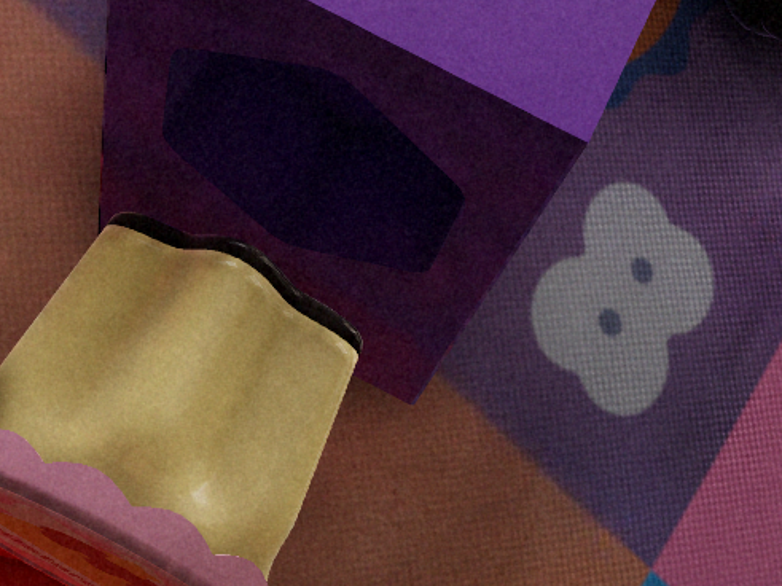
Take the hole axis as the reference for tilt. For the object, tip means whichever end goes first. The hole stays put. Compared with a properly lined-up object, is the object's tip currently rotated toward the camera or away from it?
The tip is rotated 4° toward the camera.
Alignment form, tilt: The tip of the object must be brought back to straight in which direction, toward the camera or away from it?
The tip must be brought back 4° away from the camera.
